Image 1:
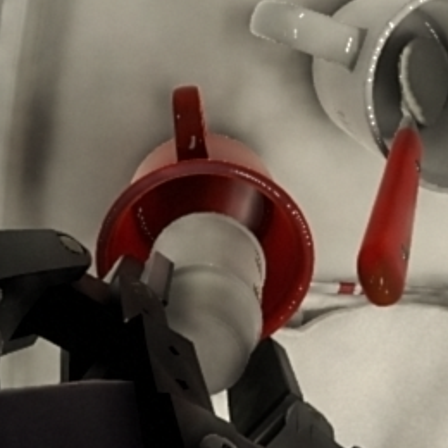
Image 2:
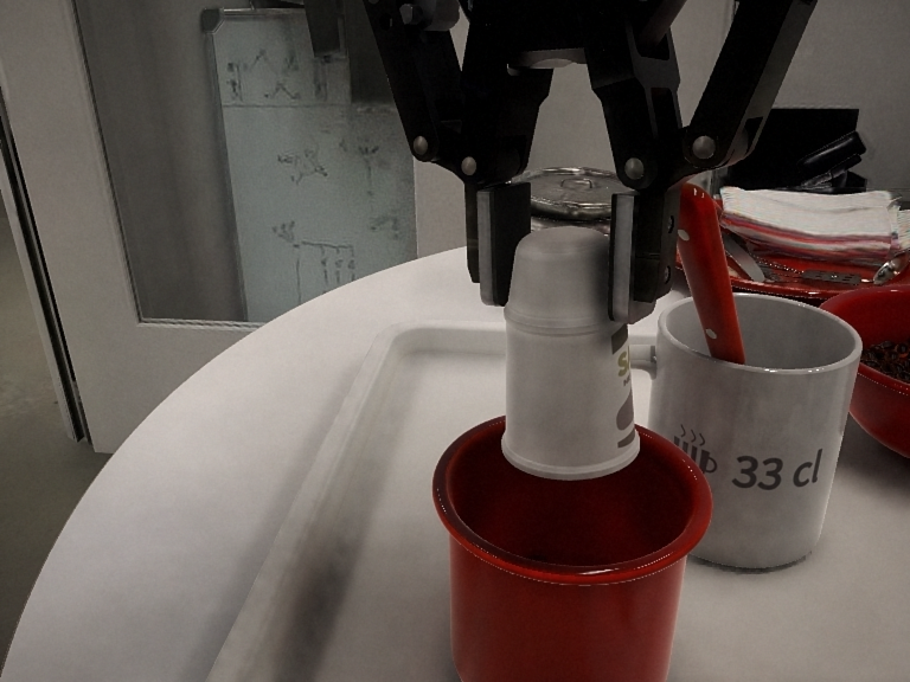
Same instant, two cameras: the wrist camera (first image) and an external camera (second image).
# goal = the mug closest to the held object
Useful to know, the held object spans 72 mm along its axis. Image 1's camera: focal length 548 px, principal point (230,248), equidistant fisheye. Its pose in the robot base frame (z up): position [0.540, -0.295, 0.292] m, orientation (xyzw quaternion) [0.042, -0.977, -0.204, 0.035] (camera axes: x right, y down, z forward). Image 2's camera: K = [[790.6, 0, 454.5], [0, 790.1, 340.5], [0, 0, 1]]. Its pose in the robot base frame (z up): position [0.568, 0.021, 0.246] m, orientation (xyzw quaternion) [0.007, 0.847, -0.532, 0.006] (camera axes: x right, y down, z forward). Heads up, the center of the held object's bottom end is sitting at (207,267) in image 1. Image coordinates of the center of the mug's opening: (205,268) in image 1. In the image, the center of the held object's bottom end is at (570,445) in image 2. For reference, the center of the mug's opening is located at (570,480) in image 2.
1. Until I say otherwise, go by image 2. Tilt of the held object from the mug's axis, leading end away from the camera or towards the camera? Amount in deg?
towards, 4°
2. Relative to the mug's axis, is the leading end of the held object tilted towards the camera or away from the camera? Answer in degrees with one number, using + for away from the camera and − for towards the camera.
-4
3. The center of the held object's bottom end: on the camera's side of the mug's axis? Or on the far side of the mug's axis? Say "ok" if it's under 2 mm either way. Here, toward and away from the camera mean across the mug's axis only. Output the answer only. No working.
far side
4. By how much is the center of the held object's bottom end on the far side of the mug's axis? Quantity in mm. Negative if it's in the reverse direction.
5.4
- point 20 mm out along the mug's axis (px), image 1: (206,291)
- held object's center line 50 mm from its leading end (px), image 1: (199,325)
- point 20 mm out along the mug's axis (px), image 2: (573,429)
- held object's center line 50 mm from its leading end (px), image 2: (565,303)
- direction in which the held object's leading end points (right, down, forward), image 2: [0.08, 0.93, 0.36]
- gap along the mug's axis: 10.3 mm
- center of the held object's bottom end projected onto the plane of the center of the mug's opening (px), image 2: (568,470)
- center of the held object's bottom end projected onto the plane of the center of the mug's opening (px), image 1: (206,256)
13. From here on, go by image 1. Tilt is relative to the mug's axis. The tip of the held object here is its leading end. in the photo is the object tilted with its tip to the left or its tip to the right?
right
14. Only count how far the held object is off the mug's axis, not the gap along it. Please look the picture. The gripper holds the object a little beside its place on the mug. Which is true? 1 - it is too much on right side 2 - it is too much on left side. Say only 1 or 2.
1
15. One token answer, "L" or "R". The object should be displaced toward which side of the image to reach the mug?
L
